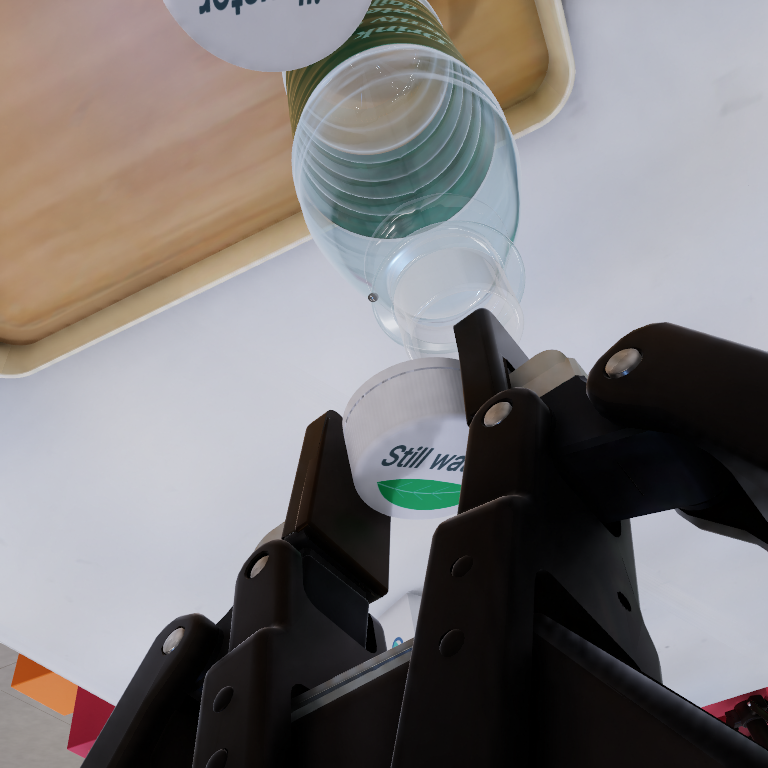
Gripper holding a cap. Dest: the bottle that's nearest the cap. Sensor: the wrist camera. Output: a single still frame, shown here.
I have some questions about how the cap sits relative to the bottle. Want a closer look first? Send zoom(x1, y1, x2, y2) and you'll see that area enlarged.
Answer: zoom(230, 200, 630, 600)
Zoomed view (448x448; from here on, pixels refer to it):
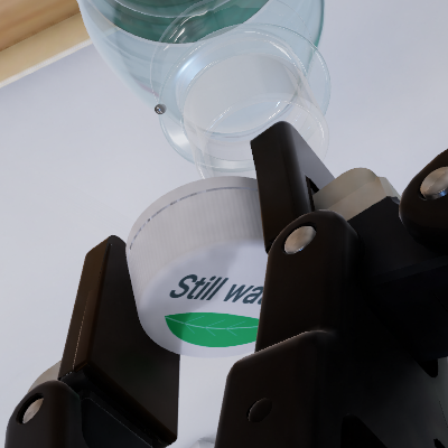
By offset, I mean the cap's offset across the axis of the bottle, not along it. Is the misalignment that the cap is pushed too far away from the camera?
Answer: Yes
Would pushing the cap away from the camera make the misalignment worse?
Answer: Yes
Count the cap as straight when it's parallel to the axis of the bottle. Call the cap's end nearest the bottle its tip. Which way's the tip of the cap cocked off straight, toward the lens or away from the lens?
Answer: Toward
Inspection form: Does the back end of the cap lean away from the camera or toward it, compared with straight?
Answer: The back end leans 2.6° away from the camera.
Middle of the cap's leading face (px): (214, 241)
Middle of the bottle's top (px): (263, 152)
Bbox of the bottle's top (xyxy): [195, 94, 330, 204]
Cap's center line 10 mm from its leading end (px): (225, 282)
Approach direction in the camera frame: [-0.14, -0.66, 0.74]
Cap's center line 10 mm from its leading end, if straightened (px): (224, 280)
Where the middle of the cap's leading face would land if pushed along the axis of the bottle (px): (205, 206)
